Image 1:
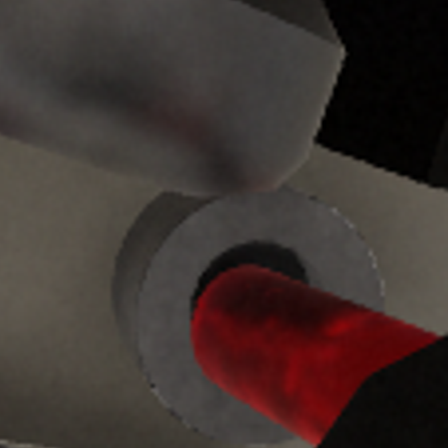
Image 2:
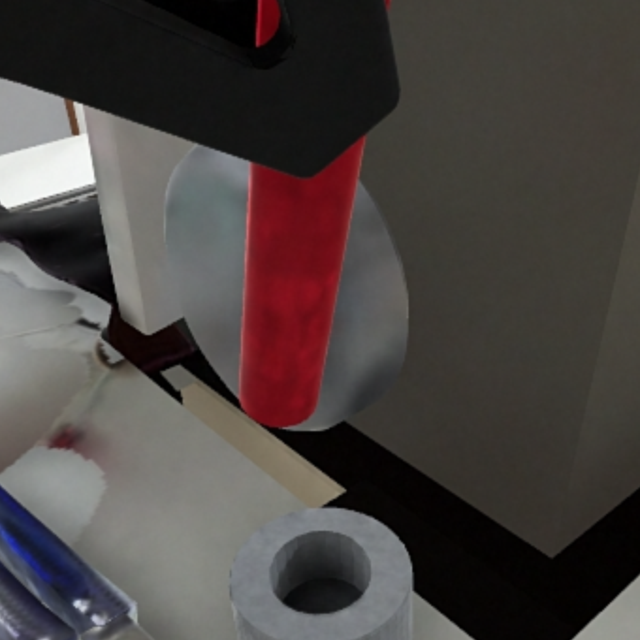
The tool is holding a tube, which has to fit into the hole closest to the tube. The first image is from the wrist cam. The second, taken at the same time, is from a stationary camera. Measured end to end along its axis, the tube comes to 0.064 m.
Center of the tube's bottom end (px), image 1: (245, 329)
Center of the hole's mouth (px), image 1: (262, 317)
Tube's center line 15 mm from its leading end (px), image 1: (305, 356)
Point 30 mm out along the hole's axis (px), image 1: (322, 371)
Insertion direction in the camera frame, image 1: [-0.23, 0.00, 0.97]
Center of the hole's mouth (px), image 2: (320, 570)
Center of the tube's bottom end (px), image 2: (278, 398)
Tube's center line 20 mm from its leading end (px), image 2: (289, 290)
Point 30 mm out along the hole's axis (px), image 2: (307, 427)
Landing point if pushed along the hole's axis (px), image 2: (293, 536)
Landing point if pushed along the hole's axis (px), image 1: (196, 280)

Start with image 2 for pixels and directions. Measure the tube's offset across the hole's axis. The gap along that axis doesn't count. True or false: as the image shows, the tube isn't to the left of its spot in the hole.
False

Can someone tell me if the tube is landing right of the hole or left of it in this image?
It's landing left of it.

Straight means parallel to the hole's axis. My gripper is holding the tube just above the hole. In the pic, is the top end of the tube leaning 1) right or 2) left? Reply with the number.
1

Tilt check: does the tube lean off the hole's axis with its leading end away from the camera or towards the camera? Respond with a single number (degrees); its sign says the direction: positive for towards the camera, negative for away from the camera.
-6

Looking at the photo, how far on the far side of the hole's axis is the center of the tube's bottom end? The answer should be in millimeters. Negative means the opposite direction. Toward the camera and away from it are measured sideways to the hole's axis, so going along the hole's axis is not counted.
8.4

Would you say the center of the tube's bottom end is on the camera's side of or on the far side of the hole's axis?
Far side
